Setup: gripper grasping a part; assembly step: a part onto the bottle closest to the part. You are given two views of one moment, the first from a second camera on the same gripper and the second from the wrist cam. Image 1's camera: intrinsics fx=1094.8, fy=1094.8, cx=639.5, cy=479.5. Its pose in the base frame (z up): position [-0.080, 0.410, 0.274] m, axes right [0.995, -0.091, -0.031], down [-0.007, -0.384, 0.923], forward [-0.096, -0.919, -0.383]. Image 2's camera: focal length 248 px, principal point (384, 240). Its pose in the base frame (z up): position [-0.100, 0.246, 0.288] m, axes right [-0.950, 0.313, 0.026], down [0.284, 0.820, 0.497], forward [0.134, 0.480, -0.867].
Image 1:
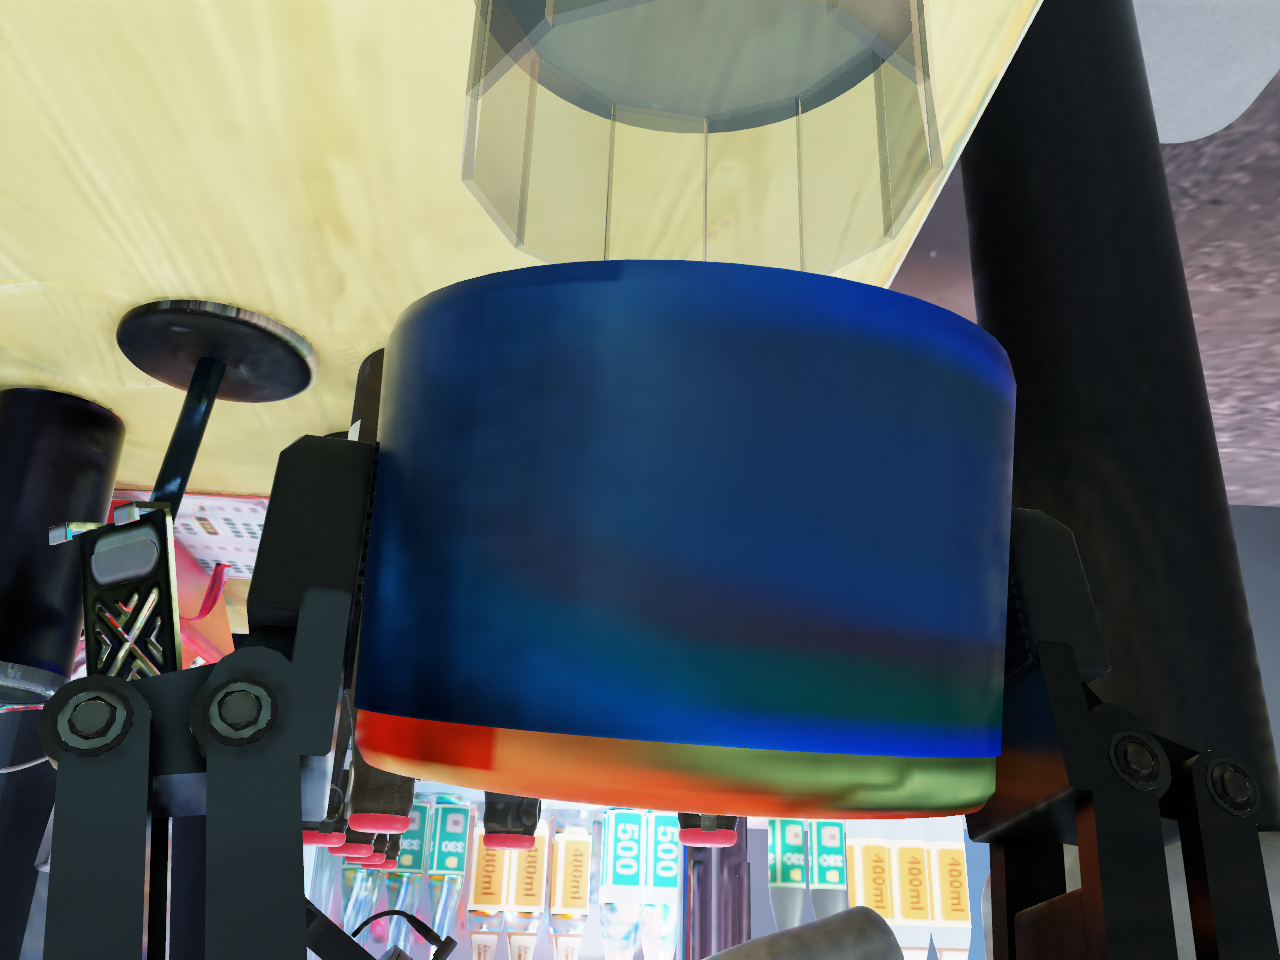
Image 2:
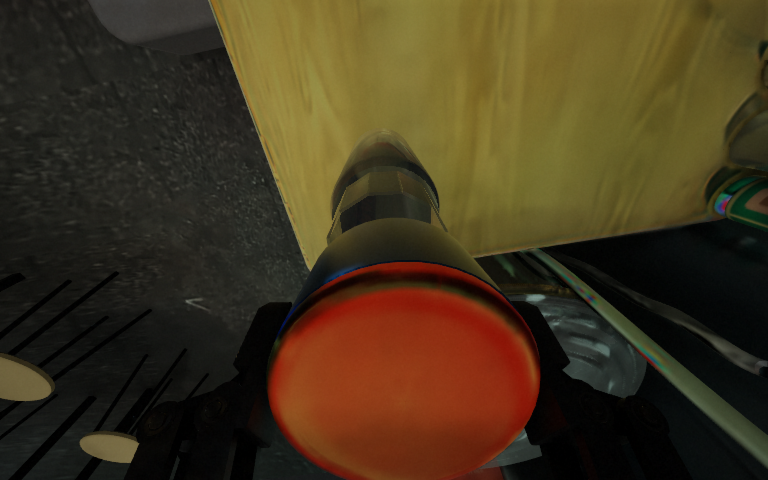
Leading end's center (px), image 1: (695, 374)
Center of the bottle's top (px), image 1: (698, 174)
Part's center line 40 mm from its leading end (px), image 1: (670, 769)
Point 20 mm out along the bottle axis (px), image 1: (696, 321)
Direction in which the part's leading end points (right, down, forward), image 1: [0.07, -0.98, 0.18]
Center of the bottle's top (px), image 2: (387, 248)
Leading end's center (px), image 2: (394, 299)
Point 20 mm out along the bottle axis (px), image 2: (389, 275)
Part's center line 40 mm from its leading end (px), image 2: (404, 397)
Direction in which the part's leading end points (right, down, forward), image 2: [-0.02, -0.30, 0.95]
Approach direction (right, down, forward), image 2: [-0.03, -0.50, 0.87]
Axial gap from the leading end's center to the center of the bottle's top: 29.1 mm
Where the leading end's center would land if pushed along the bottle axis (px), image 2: (390, 256)
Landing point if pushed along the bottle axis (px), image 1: (698, 148)

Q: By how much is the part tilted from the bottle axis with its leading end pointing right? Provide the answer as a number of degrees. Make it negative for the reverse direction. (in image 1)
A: 3

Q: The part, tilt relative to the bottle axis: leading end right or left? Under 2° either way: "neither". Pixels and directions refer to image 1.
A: Right

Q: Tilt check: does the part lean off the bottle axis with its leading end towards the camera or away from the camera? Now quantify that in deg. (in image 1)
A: Towards, 12°

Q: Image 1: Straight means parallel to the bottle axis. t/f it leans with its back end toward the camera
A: false

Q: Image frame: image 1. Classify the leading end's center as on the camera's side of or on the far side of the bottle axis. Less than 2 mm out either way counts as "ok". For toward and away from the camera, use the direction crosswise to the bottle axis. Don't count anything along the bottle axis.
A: Camera's side

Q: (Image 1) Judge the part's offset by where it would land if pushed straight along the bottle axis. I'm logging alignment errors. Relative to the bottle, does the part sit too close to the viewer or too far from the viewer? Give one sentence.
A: It sits too close to the viewer.
